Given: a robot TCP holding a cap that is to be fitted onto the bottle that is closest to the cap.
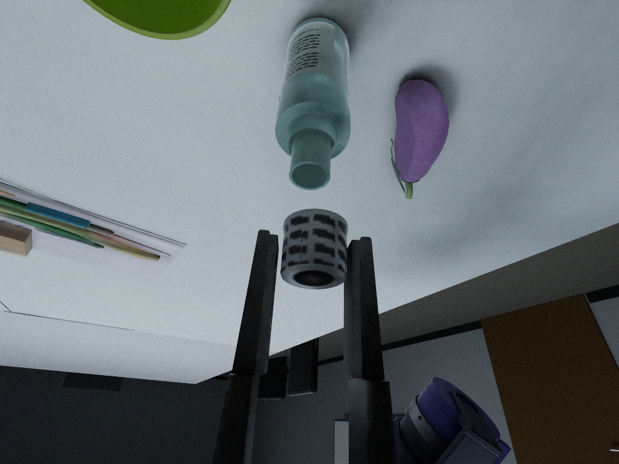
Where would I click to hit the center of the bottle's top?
(309, 176)

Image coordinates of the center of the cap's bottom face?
(315, 227)

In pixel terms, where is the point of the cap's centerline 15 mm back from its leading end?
(314, 259)

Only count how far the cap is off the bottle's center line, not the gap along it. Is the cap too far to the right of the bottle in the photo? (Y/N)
Y

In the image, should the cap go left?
Yes

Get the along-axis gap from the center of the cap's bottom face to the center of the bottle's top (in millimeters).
30.4

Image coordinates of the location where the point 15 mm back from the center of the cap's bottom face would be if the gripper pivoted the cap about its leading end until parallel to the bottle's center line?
(314, 259)

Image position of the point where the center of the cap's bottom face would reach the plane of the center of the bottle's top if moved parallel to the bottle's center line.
(318, 174)

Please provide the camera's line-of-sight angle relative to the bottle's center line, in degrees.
47.1

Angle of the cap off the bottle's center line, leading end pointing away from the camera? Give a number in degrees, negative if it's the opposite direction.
-1.1

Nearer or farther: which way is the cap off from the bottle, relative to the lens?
Nearer

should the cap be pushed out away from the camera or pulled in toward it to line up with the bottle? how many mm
pushed out away from the camera, 1.8 mm

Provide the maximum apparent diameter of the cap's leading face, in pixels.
65

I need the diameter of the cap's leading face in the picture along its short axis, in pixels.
34
